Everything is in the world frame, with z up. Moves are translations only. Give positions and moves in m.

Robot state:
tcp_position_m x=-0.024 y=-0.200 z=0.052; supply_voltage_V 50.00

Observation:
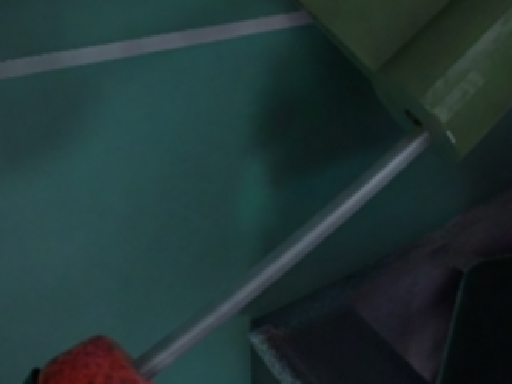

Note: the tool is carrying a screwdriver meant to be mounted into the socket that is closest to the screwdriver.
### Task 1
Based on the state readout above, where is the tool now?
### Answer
x=-0.024 y=-0.200 z=0.052
